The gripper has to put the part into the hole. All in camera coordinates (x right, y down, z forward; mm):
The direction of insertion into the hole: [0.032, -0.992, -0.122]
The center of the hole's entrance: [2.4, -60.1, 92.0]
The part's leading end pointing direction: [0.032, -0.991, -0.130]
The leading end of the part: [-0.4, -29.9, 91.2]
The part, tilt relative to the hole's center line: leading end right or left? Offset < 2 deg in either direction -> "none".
none
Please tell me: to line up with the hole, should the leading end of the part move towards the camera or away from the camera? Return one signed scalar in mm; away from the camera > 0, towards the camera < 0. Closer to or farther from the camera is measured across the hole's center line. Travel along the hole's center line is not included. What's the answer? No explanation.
+4.5
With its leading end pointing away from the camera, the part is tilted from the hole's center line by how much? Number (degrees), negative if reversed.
-1
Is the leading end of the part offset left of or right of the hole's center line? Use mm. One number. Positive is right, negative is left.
-1.8
